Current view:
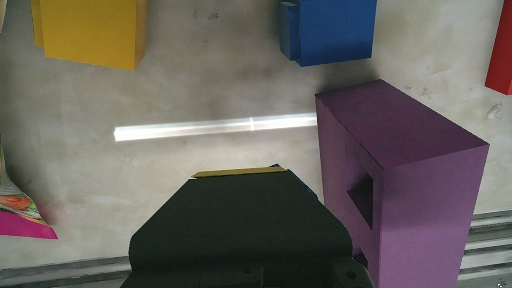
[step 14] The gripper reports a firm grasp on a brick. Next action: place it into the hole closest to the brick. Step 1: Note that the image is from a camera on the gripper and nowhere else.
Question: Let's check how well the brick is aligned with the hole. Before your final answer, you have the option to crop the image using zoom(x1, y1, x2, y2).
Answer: zoom(270, 108, 450, 288)
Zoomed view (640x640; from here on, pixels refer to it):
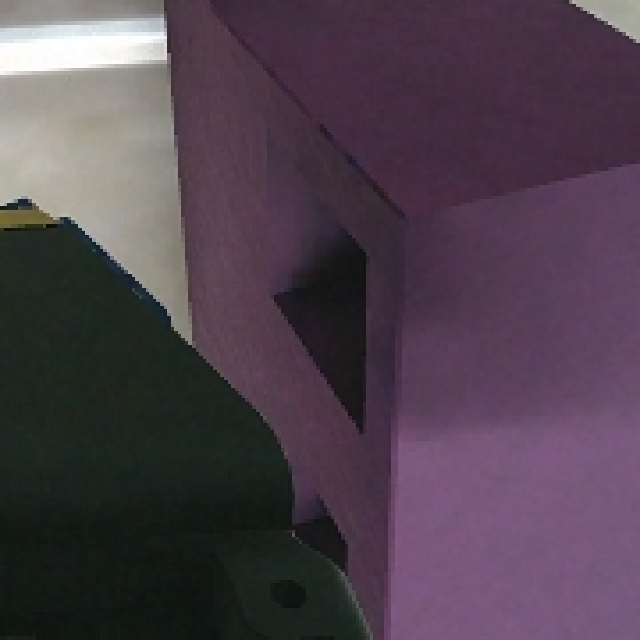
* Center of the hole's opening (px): (312, 278)
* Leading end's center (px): (107, 326)
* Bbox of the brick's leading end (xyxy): [51, 207, 177, 448]
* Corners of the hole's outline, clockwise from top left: (265, 130), (367, 255), (364, 438), (271, 296)
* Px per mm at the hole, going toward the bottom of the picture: 7.0
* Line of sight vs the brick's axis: 61°
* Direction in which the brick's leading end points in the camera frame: [0.86, -0.28, 0.42]
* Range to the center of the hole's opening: 16.9 cm
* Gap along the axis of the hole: 30.2 mm
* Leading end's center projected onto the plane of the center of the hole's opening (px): (302, 279)
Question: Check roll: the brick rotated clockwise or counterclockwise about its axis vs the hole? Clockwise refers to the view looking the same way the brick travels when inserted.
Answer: Clockwise
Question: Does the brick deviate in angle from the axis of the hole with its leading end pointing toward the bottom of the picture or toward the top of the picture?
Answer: Up
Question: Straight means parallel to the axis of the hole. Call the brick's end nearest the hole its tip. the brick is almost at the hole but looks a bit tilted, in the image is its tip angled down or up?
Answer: its tip is angled up.
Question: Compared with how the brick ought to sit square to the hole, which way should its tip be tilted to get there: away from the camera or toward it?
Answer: Toward it
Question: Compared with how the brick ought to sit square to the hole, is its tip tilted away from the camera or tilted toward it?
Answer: Away from the camera
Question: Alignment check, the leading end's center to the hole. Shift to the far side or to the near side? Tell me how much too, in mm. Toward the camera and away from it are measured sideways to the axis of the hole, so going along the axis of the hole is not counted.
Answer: Near side, 4.8 mm
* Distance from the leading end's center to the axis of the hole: 4.8 mm
